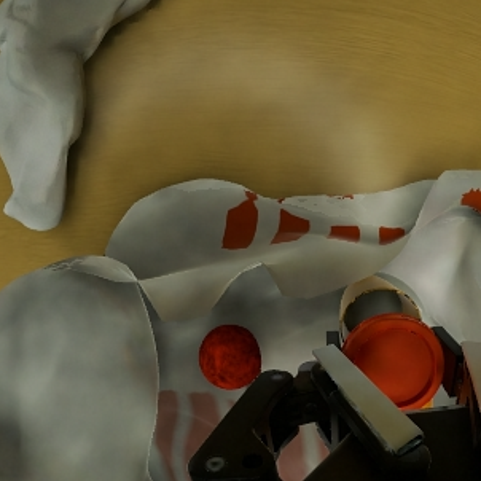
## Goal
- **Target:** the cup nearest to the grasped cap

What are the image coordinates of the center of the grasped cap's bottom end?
[391, 365]
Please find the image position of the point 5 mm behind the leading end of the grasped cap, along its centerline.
[394, 368]
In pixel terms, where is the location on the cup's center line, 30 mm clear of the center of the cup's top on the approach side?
[397, 349]
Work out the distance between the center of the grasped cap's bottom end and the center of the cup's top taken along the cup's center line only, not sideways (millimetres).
22.3 mm
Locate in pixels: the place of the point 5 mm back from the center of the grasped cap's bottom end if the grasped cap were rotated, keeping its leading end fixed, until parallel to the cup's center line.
[394, 370]
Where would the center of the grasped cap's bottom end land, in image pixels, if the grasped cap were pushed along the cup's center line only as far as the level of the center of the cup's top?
[381, 348]
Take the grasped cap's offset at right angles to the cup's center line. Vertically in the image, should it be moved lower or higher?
Higher
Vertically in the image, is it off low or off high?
Low
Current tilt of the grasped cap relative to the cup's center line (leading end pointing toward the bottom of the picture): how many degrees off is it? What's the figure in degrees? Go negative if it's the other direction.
+7.4
